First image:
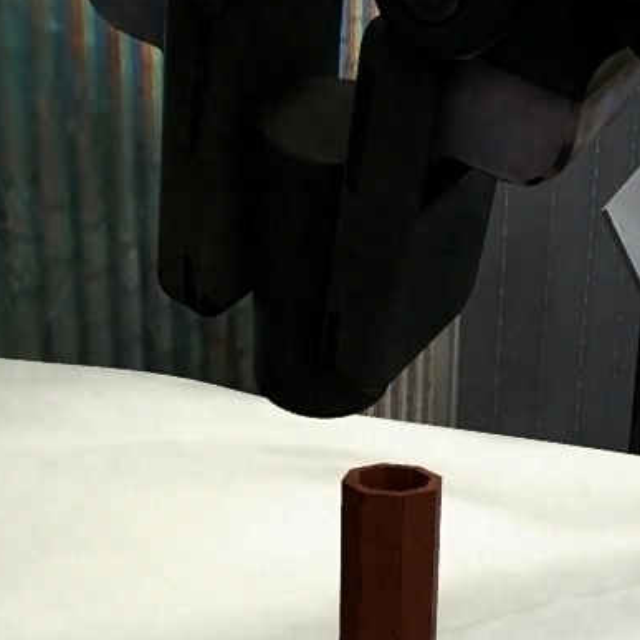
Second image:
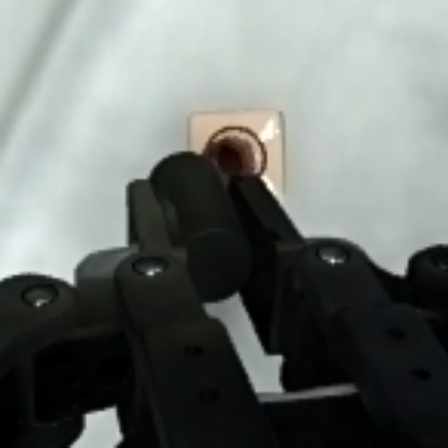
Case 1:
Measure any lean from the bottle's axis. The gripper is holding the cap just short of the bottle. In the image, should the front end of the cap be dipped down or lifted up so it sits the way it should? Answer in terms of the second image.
down

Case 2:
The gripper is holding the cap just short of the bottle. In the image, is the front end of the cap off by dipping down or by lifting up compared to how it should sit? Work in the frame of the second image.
up

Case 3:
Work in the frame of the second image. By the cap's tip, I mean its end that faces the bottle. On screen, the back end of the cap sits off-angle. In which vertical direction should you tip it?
Up

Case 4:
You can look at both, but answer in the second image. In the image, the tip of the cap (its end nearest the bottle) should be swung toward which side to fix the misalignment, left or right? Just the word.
right

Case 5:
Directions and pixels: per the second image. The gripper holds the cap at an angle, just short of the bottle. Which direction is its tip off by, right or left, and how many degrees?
Left, 17 degrees

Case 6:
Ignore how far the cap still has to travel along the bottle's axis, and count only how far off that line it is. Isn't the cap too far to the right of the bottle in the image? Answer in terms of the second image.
No

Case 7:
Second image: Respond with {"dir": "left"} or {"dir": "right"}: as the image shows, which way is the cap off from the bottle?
{"dir": "left"}

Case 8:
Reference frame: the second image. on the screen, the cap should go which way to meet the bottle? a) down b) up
b
